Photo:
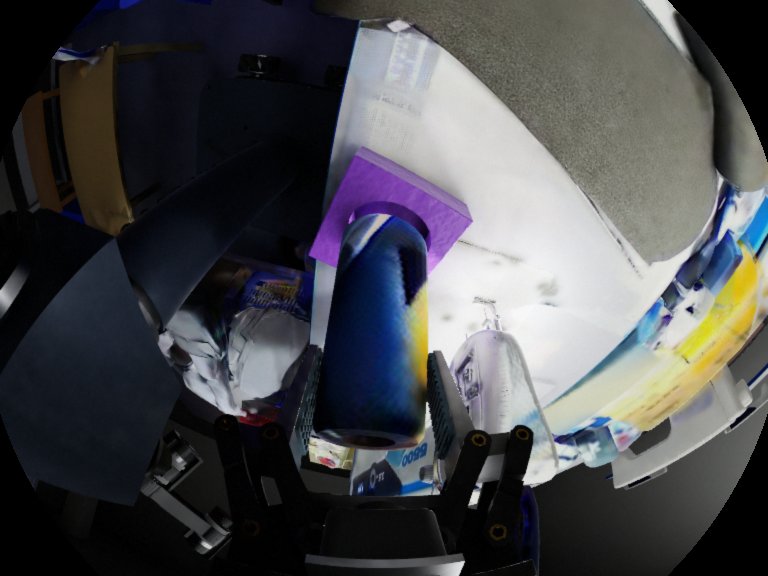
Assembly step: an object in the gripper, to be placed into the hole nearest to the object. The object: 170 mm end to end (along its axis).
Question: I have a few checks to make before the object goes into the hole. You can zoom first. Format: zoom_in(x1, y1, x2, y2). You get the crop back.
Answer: zoom_in(220, 130, 560, 470)
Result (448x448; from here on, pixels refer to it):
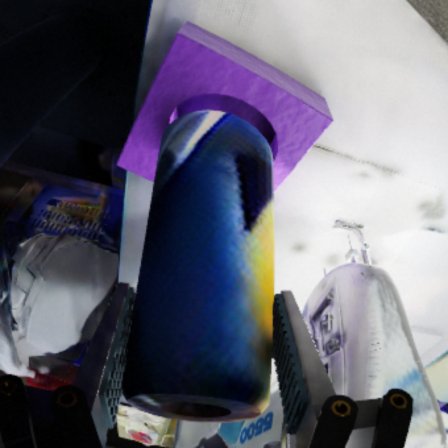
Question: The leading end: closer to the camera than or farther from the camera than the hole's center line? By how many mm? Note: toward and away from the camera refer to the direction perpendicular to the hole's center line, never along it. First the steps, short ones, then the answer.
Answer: Leading end at [217, 150], hole at [223, 138]
Gap along the axis ≈ 9.7 mm
Pushed straight in, it lands at [219, 143]
Its miss has a component of 5.4 px farther from the camera
Scale that way ≈ 1.21 px/mm
Offset = 5.4 / 1.21 = 4.5 mm
So: 4.5 mm farther
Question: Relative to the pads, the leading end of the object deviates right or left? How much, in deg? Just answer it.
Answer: 1° right
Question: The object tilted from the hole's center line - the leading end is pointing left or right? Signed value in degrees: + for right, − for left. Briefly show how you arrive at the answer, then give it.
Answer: Leading end at [217, 150]
50 mm back along its center line: [216, 200]
If it were straight, that would be at [210, 195]
The difference has a component of 7.1 px right
At about 1.72 px/mm, that's 7.1 / 1.72 = 4.1 mm
Its rear end leans asin(4.1 / 50) = 5° that way, so its leading end points left
So: -5
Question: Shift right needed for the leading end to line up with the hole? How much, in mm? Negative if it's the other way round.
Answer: 2.9
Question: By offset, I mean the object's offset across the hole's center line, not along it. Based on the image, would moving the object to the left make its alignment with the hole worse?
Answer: Yes
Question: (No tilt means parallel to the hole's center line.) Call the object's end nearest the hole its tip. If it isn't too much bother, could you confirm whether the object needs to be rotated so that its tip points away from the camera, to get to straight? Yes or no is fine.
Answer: Yes
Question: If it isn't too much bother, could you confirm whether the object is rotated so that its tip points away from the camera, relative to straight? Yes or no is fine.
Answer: No
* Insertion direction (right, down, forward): [0.09, -0.65, 0.76]
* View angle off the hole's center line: 30°
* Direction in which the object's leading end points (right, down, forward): [0.02, -0.70, 0.71]
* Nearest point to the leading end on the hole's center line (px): [222, 145]
